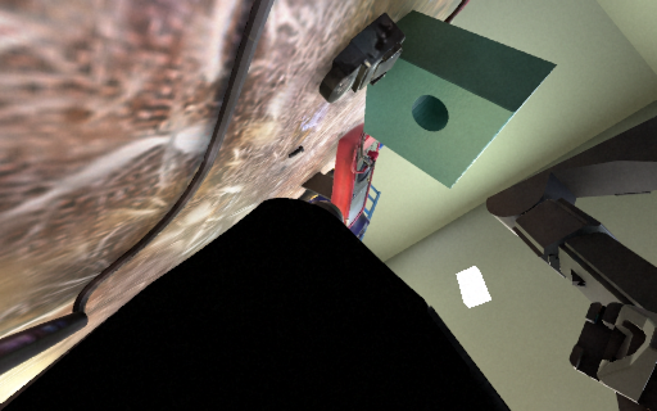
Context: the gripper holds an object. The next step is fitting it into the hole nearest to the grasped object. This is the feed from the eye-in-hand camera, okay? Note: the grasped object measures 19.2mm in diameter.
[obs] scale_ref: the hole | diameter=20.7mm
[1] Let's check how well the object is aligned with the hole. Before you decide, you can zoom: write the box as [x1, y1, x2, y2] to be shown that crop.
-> [320, 40, 530, 250]
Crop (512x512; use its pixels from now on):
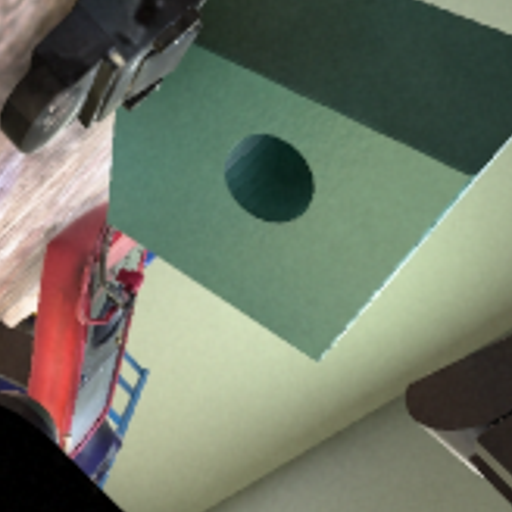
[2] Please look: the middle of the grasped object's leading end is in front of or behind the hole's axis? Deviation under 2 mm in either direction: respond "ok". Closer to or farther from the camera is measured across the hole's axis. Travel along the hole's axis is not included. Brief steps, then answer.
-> Leading end at [29, 417], hole at [266, 180]
Gap along the axis ≈ 71.1 mm
Pushed straight in, it lands at [247, 204]
Its miss has a component of 30.2 px away from the viewer
Scale that way ≈ 3.58 px/mm
Offset = 30.2 / 3.58 = 8.4 mm
Answer: Behind
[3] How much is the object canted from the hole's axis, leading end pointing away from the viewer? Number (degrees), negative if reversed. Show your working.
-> If it were straight, the object would be seen about 77° from end-on
It's seen about 61° from end-on
Its rear end leans 77 - 61 = 16° toward the viewer, so its leading end points away from the viewer
Answer: 16
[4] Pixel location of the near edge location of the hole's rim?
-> [298, 150]
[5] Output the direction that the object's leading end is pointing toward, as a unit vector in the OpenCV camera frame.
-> [0.59, -0.64, 0.49]
